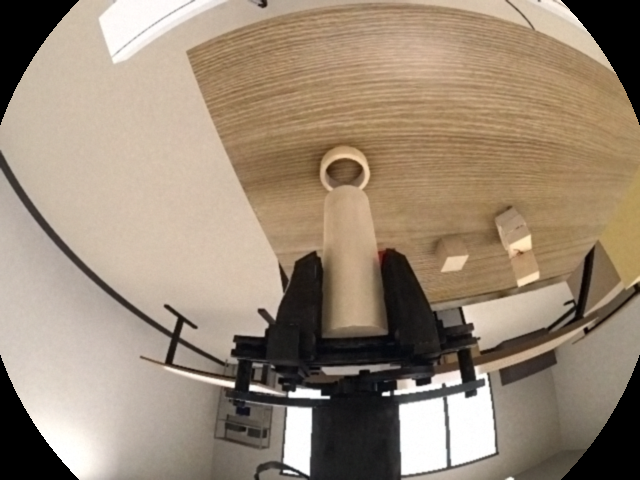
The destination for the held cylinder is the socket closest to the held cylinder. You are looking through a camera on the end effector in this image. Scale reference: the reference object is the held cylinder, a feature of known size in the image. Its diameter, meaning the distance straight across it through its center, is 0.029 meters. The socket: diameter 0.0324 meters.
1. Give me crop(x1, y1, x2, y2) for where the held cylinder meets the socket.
crop(140, 100, 470, 430)
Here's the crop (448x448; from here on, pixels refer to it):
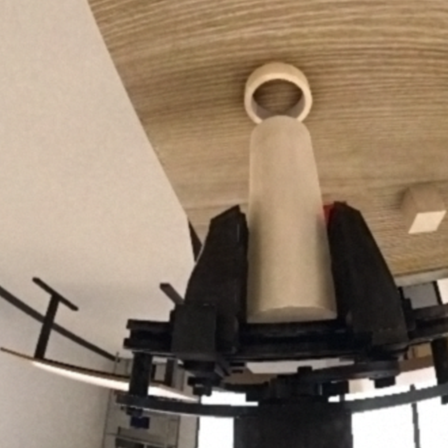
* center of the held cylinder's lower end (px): (280, 140)
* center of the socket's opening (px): (278, 102)
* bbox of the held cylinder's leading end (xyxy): [250, 115, 309, 162]
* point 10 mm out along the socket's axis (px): (279, 111)
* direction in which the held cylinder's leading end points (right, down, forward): [0.03, -0.73, 0.68]
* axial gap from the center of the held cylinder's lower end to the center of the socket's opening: 42.7 mm
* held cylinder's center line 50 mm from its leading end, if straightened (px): (285, 223)
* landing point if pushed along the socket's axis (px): (276, 95)

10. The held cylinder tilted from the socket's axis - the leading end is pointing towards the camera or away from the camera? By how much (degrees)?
away, 0.9°

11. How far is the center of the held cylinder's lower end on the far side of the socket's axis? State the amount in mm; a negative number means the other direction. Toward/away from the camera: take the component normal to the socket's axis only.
-5.4

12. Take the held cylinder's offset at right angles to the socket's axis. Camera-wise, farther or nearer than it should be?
Nearer

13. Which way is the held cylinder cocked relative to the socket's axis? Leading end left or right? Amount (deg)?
left, 0.6°

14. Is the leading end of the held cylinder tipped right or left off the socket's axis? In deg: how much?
left, 0.6°
